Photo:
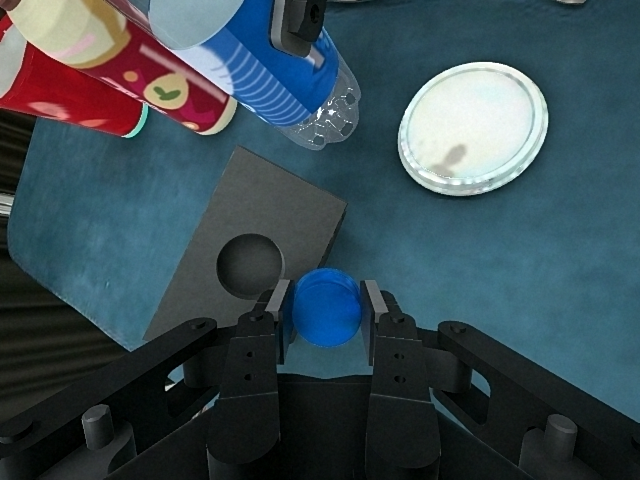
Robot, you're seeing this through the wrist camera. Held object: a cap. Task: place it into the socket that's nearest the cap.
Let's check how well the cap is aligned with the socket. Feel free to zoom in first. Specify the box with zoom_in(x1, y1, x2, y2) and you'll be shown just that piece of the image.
zoom_in(180, 100, 500, 420)
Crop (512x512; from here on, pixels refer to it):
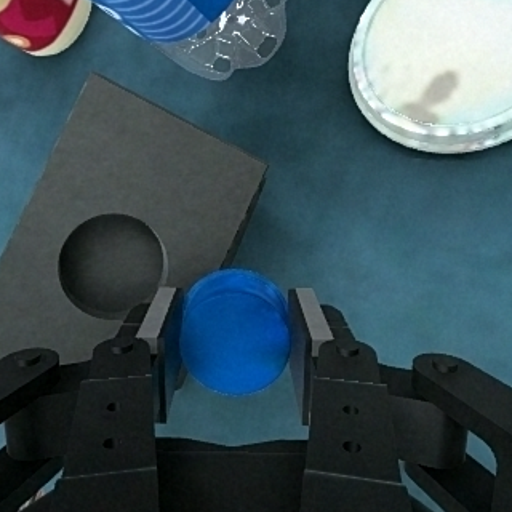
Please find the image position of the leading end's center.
[235, 319]
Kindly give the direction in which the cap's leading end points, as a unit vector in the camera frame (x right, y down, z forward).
[0.02, -0.24, 0.97]
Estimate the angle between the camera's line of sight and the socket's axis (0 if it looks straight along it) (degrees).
10 deg
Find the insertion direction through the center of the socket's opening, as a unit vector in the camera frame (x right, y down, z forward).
[-0.25, -0.08, 0.96]
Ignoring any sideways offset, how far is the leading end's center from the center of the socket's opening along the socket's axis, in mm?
Hard to tell when looking along the axis: roughly 11 to 29 mm. A look from the side would settle it.
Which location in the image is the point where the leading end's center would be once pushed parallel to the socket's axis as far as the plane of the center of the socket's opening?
[218, 303]
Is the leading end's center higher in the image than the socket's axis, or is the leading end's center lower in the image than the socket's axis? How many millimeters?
Lower, 14 mm
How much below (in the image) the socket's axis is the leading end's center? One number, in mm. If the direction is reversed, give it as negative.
14
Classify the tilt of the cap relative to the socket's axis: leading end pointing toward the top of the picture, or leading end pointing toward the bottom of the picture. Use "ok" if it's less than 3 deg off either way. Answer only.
Up
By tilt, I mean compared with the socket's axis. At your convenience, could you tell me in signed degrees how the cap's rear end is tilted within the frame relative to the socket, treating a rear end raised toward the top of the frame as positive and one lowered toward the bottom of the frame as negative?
-9°
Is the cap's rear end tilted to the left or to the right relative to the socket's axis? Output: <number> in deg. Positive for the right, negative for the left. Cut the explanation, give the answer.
-16
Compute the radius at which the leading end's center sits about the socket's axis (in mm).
37 mm
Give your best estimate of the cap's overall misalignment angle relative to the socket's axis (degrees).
18 deg
